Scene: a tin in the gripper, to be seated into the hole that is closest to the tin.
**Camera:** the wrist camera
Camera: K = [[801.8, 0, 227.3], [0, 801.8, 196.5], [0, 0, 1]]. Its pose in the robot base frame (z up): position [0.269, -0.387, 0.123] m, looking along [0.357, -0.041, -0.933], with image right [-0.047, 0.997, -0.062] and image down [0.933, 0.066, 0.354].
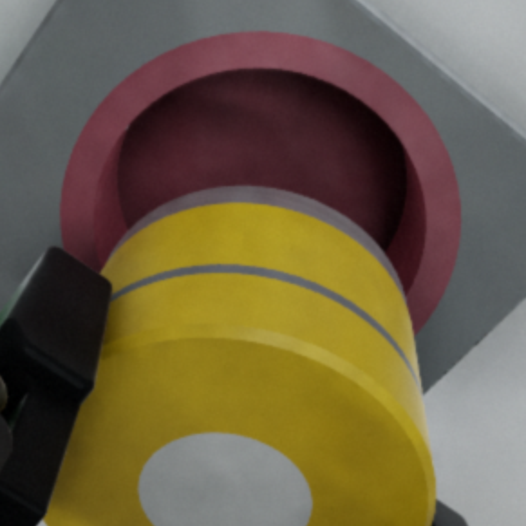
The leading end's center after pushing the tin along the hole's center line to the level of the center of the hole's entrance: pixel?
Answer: (251, 294)
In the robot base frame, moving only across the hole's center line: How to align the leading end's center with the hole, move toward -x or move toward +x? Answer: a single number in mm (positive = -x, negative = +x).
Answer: 8.8
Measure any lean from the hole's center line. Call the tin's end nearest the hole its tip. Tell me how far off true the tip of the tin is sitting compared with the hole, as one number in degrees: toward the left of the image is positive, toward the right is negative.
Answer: -3°
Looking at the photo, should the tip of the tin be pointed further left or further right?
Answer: It should be pointed further left.
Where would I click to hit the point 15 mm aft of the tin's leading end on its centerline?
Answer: (237, 408)
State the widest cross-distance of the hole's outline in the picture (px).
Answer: 332
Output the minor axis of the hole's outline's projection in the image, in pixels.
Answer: 305
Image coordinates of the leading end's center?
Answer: (249, 323)
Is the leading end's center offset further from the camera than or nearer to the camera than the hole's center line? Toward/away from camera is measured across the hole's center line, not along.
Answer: further
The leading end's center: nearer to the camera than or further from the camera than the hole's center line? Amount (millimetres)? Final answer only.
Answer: 8.8 mm further
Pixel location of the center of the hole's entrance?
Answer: (257, 232)
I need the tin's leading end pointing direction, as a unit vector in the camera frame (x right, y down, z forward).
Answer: [0.11, -0.45, 0.88]
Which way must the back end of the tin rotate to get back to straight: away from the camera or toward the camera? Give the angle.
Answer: Toward the camera, 6°
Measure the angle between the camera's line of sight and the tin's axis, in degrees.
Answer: 36
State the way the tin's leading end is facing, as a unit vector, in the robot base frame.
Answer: [-0.11, 0.04, -0.99]
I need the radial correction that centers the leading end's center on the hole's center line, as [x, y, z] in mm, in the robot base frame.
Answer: [-8.8, 0.2, 0.0]
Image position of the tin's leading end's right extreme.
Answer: (406, 339)
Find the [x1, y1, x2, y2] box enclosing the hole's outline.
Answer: [93, 68, 425, 373]
